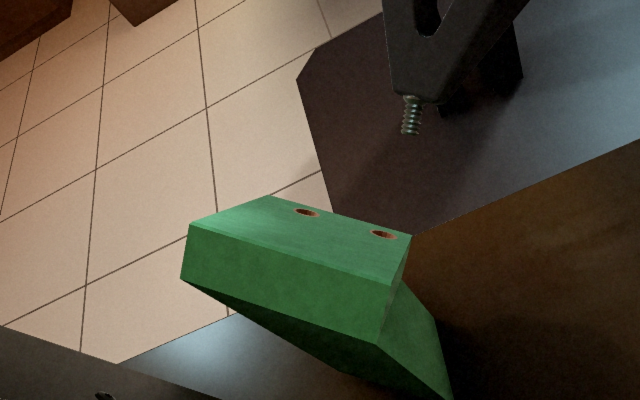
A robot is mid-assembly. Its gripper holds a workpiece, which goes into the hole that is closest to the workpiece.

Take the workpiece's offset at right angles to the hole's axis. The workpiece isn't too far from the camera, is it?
No, it isn't.
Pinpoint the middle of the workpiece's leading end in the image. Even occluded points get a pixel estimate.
(408, 134)
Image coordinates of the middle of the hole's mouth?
(383, 234)
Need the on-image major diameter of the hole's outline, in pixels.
23 px
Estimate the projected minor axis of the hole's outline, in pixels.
5 px
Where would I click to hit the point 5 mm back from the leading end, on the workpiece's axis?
(412, 115)
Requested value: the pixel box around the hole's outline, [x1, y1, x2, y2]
[372, 230, 394, 238]
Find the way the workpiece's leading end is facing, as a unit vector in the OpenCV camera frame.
[-0.17, 0.97, 0.16]
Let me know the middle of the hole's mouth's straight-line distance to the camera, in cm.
14.5 cm
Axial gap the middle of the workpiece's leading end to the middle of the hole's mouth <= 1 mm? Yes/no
No
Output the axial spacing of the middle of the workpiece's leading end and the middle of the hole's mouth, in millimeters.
29 mm
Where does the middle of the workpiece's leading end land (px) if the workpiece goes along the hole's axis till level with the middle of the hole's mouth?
(382, 237)
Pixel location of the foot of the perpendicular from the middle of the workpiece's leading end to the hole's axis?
(409, 134)
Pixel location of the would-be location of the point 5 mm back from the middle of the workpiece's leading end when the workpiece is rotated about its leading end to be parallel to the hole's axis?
(413, 115)
